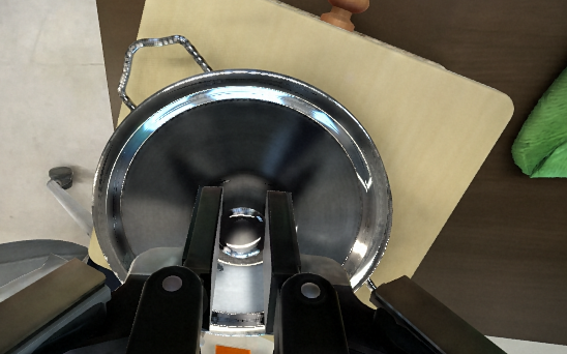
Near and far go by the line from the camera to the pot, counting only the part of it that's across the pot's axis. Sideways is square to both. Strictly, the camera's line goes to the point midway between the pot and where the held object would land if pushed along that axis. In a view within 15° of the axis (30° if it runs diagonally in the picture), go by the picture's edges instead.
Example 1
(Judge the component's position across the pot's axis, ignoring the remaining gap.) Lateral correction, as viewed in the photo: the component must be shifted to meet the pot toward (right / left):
Right

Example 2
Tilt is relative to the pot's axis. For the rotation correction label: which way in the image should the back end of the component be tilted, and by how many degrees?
Left, 12°

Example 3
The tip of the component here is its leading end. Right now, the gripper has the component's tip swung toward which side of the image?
Left

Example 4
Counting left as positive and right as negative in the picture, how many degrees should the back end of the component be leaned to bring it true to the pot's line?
12°

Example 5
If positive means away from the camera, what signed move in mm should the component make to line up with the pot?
+4.0 mm
